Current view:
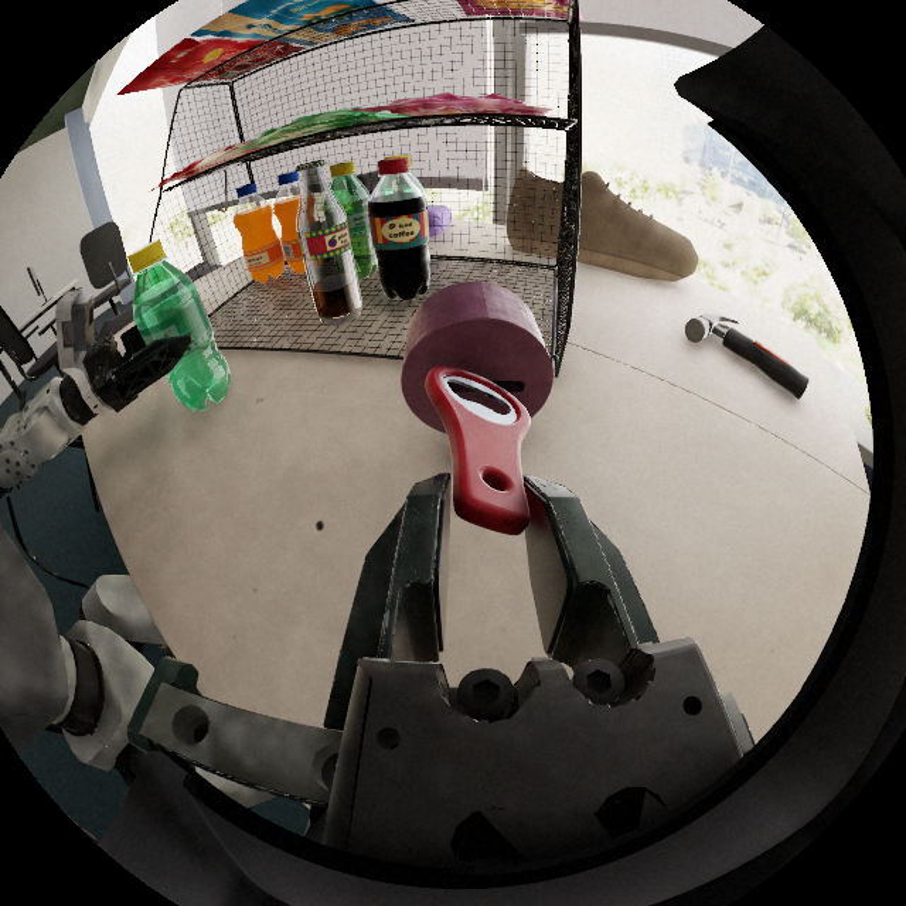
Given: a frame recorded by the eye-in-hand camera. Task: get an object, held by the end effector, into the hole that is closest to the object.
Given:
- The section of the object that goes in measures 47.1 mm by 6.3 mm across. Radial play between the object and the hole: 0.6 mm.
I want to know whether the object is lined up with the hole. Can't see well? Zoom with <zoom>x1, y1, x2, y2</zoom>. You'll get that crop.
<zoom>280, 290, 620, 630</zoom>
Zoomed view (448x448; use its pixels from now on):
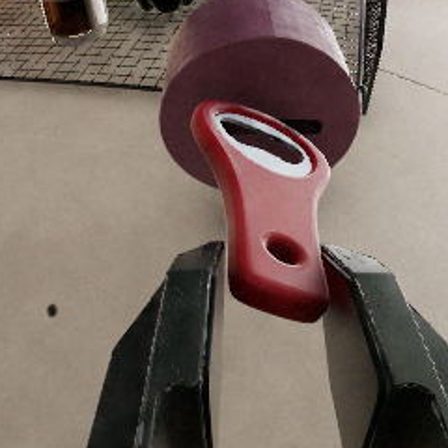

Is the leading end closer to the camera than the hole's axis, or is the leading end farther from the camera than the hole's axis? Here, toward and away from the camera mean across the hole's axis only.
closer

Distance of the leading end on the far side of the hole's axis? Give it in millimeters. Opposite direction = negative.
-10.6

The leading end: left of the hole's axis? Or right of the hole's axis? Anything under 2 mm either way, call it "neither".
neither

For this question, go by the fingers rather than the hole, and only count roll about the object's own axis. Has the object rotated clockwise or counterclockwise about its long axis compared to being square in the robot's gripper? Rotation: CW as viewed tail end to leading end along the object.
clockwise

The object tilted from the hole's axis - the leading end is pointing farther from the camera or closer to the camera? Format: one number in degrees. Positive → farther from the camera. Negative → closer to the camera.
17

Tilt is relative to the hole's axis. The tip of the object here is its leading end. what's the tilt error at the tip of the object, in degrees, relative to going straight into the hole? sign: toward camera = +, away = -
-17°

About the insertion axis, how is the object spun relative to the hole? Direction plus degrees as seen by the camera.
CW 23°

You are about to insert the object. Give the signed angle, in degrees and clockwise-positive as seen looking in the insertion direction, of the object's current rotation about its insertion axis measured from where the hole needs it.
+23°
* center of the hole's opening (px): [260, 126]
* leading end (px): [258, 117]
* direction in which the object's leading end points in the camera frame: [0.01, -0.54, 0.84]
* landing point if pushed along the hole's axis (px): [257, 104]
